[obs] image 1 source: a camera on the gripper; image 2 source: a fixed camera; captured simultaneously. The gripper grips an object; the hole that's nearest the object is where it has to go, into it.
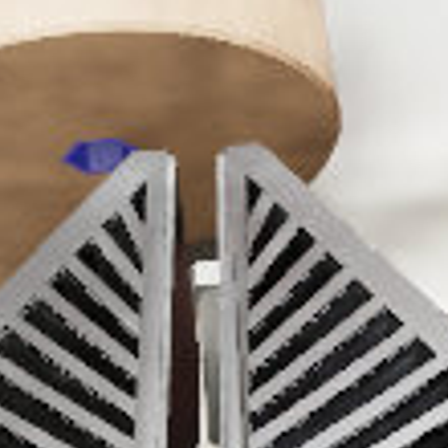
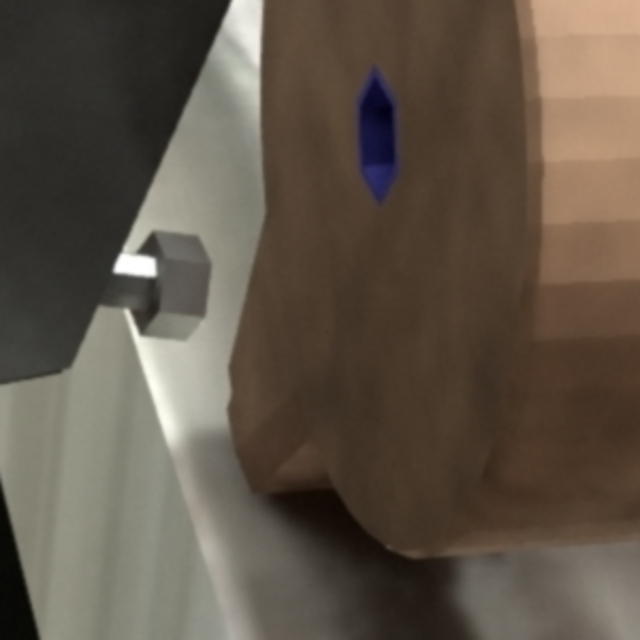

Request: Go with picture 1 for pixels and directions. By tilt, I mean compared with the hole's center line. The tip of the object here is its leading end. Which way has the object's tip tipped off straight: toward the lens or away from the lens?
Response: Away from the lens, by 10.9°.
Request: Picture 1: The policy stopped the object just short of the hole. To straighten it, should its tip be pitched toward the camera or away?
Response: Its tip should be pitched toward the camera.
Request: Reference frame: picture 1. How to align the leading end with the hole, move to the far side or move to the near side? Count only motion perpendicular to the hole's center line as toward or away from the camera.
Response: near side
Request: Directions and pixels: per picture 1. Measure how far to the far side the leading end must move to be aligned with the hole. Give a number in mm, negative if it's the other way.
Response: -2.6
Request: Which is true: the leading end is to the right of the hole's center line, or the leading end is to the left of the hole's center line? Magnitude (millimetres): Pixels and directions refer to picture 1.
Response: right, 8.8 mm
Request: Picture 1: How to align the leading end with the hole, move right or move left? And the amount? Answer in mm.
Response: left, 8.8 mm
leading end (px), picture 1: [211, 276]
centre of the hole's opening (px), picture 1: [101, 156]
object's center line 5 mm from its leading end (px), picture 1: [215, 322]
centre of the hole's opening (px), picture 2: [377, 136]
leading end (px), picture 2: [192, 288]
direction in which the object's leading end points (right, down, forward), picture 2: [0.91, 0.11, 0.40]
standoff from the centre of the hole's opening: 11.7 mm
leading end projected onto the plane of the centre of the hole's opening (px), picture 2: [420, 276]
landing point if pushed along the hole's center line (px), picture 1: [200, 161]
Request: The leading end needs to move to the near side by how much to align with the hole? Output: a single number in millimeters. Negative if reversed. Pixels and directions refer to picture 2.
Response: -5.7
